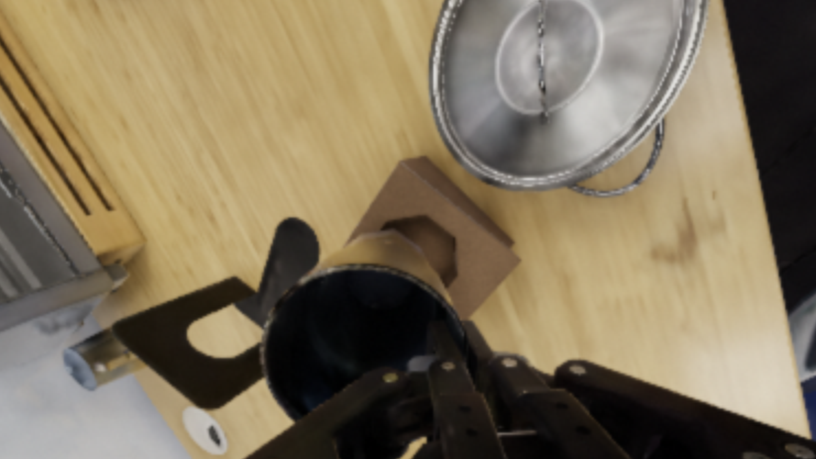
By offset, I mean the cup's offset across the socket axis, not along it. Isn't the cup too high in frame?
No

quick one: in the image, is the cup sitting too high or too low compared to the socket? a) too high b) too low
b

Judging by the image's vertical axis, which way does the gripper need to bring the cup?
Up

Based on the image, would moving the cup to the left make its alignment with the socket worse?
Yes

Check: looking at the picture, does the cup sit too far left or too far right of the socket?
Too far left
